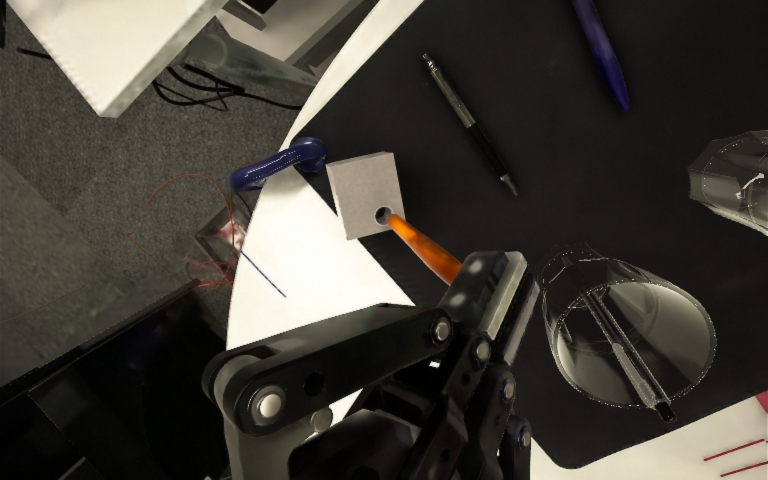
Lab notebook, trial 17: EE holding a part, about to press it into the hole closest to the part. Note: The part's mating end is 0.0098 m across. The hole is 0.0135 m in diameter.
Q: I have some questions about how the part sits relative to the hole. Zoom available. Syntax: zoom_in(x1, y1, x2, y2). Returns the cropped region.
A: zoom_in(330, 150, 430, 250)
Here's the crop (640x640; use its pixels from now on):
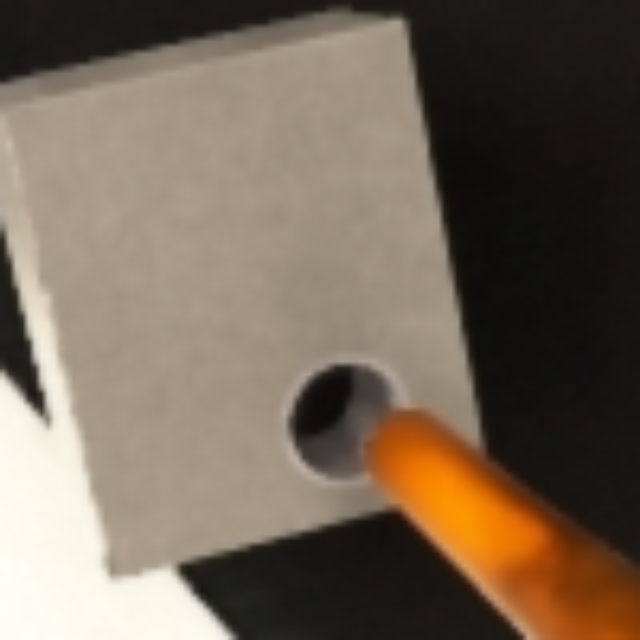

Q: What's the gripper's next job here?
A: Swing the part's tail end 2 degrees left and 4 degrees toward the top of the picture, pivoting on its leading end. Move the part 1.6 mm toward the bottom of the picture. Then push it straight in.

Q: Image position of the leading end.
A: x=362, y=412

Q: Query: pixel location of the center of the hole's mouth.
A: x=347, y=421

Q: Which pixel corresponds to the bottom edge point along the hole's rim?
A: x=347, y=479

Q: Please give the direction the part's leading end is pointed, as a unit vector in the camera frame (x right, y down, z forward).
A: [-0.28, -0.31, 0.91]

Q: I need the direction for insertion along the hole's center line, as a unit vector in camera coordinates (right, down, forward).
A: [-0.24, -0.25, 0.94]

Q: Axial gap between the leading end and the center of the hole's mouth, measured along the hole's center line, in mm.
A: 3.0 mm

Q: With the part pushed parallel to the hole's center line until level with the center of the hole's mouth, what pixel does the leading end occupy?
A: x=355, y=407
